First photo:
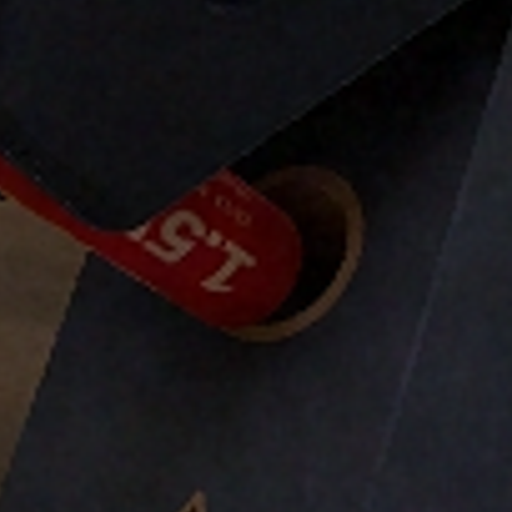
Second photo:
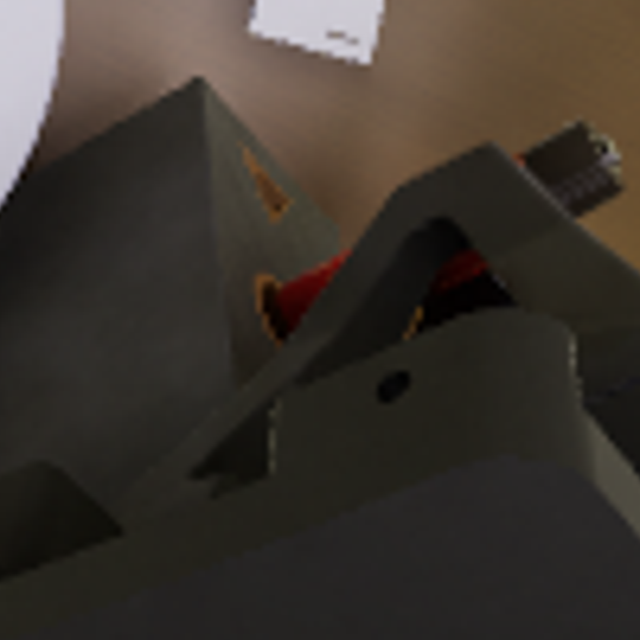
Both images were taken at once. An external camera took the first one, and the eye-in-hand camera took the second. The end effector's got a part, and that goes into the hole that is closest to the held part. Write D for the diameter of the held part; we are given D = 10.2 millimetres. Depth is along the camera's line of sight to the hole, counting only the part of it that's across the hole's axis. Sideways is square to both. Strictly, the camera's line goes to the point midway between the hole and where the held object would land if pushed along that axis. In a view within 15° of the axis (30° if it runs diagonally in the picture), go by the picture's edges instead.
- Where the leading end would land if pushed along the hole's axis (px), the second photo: (296, 325)
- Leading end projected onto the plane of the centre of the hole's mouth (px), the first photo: (252, 272)
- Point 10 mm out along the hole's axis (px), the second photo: (358, 288)
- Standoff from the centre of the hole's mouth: 0.4 mm
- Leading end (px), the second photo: (298, 323)
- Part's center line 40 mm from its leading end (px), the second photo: (582, 167)
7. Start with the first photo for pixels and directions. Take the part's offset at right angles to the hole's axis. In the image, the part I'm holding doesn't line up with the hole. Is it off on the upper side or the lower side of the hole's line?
lower
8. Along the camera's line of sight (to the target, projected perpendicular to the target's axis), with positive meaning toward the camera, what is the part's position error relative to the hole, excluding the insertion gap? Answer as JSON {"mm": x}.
{"mm": -1.1}
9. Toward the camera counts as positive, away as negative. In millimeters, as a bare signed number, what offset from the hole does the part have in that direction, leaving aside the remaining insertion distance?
-1.1
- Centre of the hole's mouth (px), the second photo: (288, 326)
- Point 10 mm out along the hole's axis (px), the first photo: (199, 194)
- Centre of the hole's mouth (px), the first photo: (280, 252)
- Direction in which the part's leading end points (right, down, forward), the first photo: [0.37, 0.34, 0.86]
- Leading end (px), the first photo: (249, 270)
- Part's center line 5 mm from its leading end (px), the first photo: (209, 242)
